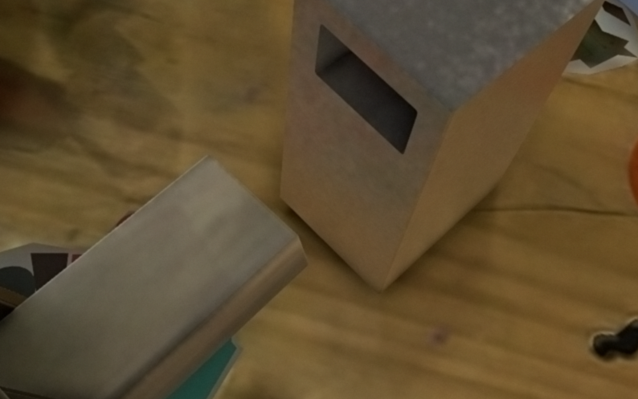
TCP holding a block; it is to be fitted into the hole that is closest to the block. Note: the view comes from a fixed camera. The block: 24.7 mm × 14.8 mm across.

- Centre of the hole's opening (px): [363, 90]
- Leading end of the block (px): [260, 209]
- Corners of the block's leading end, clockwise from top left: [208, 151], [299, 236], [310, 264], [226, 186]
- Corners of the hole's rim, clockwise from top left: [320, 22], [418, 111], [403, 155], [314, 72]
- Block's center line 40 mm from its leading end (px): [75, 370]
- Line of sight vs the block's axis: 81.3 degrees
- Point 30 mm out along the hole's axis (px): [235, 180]
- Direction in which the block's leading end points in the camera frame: [0.65, -0.64, 0.41]
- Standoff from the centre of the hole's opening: 25.7 mm
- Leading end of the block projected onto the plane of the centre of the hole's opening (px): [358, 136]
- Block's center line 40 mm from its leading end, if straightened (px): [61, 358]
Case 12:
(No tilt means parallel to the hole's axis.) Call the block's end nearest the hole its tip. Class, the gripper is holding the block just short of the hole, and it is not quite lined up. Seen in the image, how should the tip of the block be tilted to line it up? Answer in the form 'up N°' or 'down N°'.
down 4.6°
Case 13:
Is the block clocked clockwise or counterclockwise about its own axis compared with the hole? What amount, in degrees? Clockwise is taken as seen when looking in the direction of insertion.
Counterclockwise, 5.6 degrees
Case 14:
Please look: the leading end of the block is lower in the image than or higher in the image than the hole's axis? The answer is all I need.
Lower
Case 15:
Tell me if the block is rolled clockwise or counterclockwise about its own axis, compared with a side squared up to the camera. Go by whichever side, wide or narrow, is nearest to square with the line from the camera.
Counterclockwise
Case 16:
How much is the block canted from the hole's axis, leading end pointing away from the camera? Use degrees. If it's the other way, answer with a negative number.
-8.2
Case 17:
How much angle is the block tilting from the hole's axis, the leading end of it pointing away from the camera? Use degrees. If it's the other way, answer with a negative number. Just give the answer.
-8.2
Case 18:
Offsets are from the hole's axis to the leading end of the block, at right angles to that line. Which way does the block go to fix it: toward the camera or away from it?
Toward the camera, 13.2 mm.
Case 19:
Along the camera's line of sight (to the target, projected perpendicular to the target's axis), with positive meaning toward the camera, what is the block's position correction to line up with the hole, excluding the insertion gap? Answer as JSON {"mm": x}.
{"mm": 13.2}
